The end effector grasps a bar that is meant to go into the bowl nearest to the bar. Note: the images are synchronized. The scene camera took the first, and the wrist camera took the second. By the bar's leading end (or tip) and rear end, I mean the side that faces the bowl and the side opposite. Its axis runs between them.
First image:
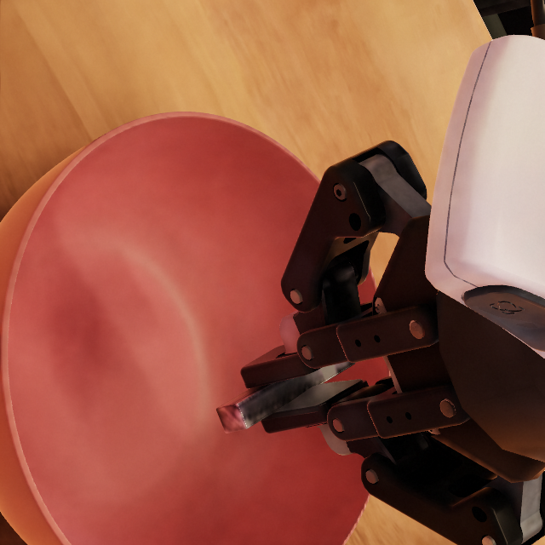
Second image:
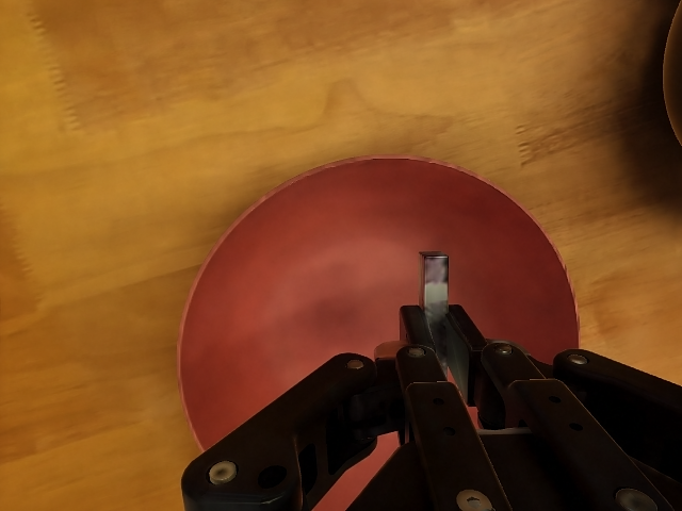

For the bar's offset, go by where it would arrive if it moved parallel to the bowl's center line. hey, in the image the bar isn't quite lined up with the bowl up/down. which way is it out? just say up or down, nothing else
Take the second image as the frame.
up
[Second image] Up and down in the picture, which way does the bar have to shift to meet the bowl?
Down
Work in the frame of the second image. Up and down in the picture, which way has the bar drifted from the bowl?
Up
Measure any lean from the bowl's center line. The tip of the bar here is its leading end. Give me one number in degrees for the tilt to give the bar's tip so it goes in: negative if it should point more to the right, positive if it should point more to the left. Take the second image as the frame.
+4.0°
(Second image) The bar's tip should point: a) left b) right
a
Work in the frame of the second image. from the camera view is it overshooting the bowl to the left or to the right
to the right
